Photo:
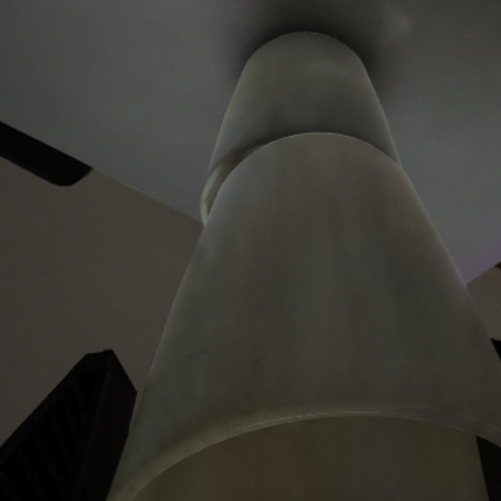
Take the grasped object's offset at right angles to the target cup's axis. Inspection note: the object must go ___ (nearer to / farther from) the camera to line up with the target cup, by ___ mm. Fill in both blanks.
Farther from, 19.3 mm

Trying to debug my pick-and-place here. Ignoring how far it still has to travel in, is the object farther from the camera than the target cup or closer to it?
Closer

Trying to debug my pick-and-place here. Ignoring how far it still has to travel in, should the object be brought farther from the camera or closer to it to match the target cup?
Farther

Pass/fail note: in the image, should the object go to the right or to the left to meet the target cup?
To the left

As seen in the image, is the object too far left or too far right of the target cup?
Too far right

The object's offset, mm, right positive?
3.6 mm

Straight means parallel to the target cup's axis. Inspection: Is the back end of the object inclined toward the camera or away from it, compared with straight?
The back end is inclined 8° toward the camera.

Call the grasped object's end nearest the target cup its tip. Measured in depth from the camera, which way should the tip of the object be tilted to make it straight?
Toward the camera

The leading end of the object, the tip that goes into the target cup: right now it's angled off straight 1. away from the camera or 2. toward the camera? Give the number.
1
